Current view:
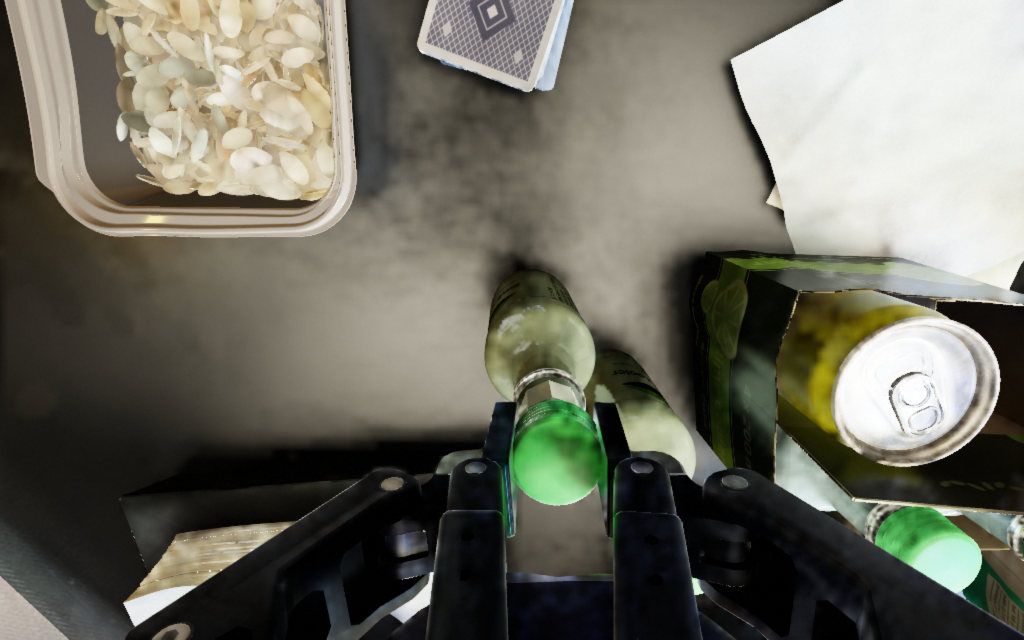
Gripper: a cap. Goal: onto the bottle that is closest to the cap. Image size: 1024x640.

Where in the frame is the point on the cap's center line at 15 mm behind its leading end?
(556, 460)
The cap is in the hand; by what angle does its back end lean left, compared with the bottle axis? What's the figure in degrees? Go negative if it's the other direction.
3
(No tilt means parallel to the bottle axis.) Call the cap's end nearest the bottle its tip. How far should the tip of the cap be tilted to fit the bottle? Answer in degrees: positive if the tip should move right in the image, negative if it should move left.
-3°
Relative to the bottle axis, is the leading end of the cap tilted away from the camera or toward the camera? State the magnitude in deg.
Away, 8 degrees
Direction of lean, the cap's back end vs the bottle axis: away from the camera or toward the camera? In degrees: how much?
Toward, 8 degrees
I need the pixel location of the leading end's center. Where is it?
(555, 440)
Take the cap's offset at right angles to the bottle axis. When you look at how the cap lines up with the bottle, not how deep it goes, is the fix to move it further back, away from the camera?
No
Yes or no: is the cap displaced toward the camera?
No
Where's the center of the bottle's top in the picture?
(553, 427)
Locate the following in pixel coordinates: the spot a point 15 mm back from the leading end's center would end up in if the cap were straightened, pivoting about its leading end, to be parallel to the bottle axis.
(560, 466)
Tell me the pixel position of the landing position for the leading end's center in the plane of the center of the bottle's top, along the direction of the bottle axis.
(553, 429)
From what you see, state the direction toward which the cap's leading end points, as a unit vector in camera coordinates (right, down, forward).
[0.07, -0.14, 0.99]
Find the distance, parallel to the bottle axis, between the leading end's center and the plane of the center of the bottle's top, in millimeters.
7.1 mm
